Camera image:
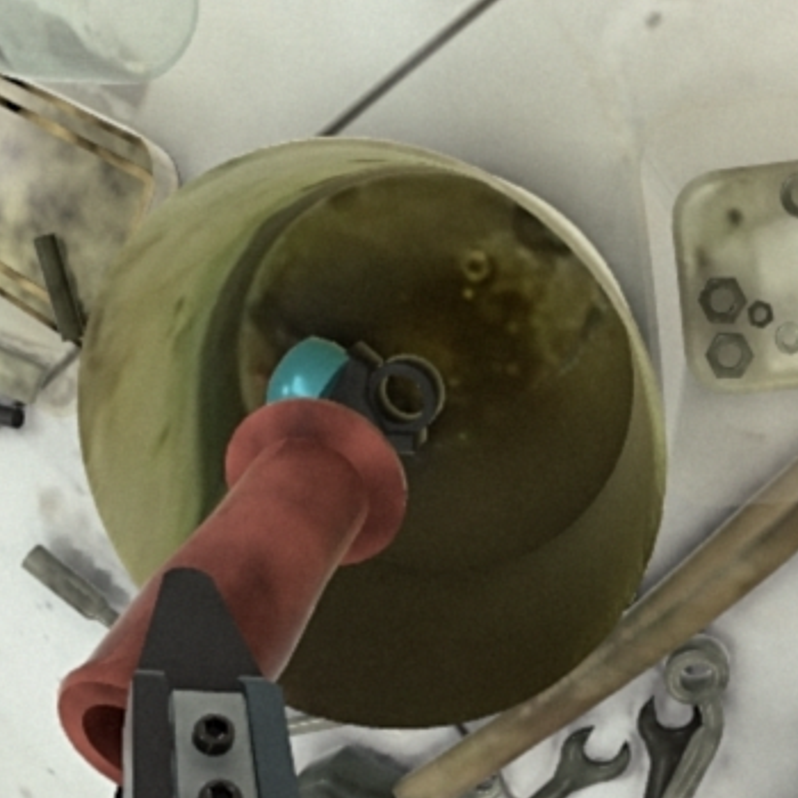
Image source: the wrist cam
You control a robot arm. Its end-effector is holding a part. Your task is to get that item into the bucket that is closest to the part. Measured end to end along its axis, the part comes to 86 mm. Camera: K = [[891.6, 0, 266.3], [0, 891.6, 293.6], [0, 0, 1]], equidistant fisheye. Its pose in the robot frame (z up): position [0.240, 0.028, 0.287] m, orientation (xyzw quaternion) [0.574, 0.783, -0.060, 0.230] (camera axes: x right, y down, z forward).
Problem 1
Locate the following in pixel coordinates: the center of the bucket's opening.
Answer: (338, 464)
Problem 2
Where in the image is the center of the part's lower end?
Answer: (317, 480)
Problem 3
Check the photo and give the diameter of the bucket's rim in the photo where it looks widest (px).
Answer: 613
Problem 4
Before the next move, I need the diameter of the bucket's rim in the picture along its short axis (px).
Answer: 547
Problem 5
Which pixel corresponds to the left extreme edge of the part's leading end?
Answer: (232, 467)
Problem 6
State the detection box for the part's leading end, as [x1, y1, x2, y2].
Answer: [232, 395, 407, 557]
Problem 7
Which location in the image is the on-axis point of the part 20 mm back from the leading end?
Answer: (285, 526)
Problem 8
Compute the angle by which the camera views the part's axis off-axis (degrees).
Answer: 36
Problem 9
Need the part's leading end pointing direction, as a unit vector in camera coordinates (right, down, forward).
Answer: [0.38, -0.32, 0.87]
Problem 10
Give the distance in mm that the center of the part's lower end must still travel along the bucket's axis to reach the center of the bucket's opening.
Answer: 23.7 mm
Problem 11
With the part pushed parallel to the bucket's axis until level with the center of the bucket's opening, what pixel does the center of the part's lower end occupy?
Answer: (353, 447)
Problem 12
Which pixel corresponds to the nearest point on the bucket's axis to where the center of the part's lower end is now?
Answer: (300, 499)
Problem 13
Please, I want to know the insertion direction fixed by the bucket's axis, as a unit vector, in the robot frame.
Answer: [0.00, 0.00, -1.00]
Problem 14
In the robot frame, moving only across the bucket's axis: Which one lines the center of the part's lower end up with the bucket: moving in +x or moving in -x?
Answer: +x
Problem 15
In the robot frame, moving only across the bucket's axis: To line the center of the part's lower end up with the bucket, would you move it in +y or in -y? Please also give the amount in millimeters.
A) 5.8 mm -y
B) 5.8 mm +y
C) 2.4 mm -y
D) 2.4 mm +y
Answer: C
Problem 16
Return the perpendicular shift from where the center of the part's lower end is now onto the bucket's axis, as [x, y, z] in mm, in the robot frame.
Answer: [6.3, -2.4, 0.0]
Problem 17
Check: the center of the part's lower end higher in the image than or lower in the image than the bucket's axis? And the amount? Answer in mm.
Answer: 5.5 mm higher
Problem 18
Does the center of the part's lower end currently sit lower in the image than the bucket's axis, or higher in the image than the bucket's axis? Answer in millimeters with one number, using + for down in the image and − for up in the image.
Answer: -5.5
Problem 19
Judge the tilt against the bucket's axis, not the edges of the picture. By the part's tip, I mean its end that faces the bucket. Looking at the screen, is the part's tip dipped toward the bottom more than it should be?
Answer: No
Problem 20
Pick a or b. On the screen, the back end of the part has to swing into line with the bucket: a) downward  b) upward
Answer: b
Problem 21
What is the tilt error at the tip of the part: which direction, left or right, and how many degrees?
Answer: Left, 3°
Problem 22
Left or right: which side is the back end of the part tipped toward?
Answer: Right
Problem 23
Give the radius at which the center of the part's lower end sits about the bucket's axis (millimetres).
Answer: 6.8
